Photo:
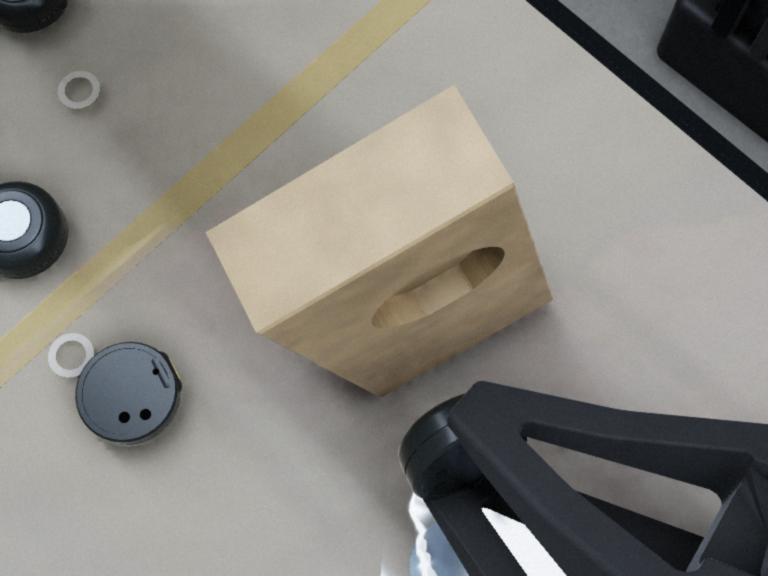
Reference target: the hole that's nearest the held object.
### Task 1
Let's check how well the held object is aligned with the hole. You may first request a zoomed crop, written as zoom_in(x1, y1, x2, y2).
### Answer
zoom_in(200, 186, 590, 576)
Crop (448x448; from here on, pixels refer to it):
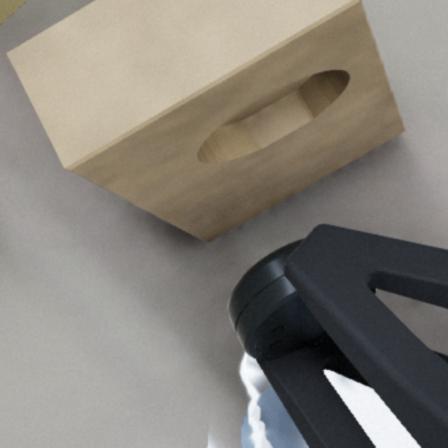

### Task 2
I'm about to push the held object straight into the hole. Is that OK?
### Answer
No. Tilt the held object's back end 16° away from the camera, pivoting on its leading end. Move the held object 13 mm right and 12 mm toward the camera. Then slide it straight in.
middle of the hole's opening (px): (274, 118)
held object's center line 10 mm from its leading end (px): (306, 308)
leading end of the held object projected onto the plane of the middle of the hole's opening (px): (225, 161)
